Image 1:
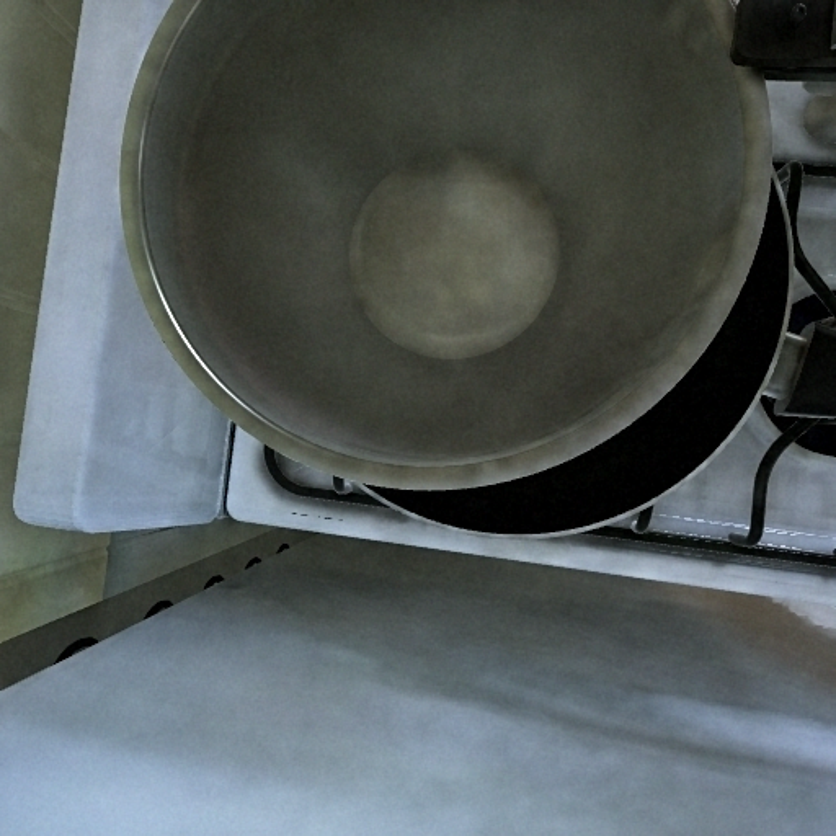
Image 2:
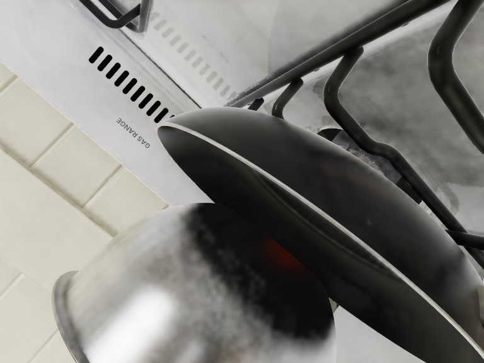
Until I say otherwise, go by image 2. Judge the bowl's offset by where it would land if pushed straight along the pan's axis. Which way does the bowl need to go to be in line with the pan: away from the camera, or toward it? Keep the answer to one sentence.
It needs to go toward the camera.
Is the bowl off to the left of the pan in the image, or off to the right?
It's off to the left.
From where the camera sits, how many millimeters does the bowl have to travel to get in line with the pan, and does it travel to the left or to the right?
17.8 mm, to the right
